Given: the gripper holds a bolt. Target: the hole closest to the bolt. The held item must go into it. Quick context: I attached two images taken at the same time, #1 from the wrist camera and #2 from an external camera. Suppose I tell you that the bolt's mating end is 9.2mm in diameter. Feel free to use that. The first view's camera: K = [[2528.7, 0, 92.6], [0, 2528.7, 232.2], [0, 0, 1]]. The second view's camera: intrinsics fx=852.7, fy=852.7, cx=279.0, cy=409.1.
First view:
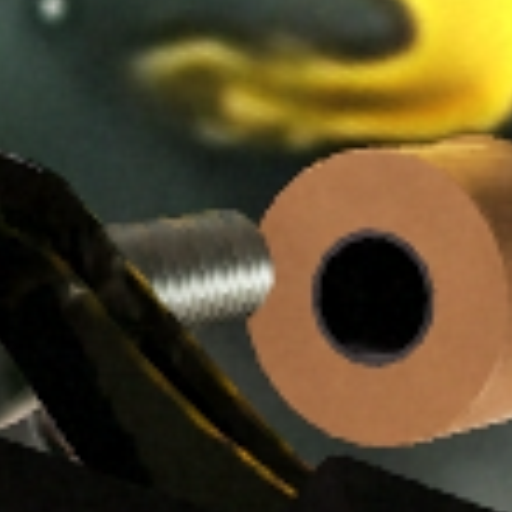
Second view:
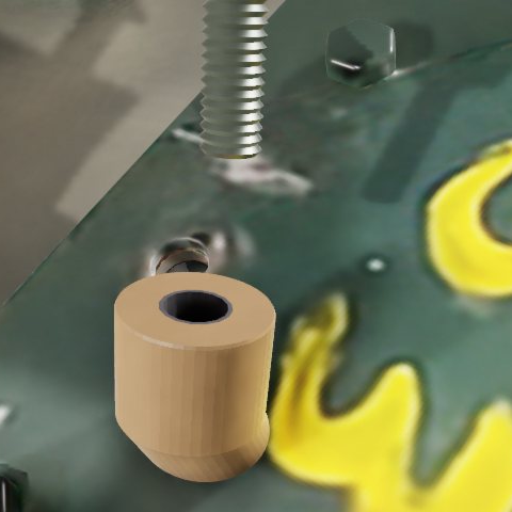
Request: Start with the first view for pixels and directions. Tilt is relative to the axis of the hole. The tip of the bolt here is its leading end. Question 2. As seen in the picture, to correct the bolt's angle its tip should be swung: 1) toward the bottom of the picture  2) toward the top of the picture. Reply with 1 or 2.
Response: 1
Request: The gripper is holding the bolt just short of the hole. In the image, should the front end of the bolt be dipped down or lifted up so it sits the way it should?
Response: down
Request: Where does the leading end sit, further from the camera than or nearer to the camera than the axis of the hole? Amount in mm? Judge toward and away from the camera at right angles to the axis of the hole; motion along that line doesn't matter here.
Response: 1.7 mm nearer
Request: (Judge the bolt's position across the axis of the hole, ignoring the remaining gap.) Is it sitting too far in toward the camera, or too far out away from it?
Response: Too far in toward the camera
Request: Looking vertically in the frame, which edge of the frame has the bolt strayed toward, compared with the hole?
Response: The top edge
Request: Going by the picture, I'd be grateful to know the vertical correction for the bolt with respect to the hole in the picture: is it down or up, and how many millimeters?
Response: Down, 4.3 mm
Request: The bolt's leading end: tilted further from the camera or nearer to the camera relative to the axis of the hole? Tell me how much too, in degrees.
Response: 5° nearer
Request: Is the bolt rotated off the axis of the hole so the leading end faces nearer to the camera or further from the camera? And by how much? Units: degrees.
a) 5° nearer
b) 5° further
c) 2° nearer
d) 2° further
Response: a
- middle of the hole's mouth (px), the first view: [372, 298]
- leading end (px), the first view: [230, 265]
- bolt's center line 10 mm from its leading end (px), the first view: [157, 278]
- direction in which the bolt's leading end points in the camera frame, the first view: [0.62, -0.09, 0.78]
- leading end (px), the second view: [230, 153]
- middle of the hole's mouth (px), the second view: [195, 306]
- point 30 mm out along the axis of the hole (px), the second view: [204, 128]
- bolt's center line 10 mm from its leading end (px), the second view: [232, 82]
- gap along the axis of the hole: 27.2 mm
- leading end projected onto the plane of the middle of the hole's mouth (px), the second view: [219, 313]
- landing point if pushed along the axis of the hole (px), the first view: [382, 249]
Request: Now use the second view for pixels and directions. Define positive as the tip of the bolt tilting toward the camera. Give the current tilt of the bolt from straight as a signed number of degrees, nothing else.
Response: 5
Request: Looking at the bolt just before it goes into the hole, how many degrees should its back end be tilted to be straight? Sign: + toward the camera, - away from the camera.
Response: +5°
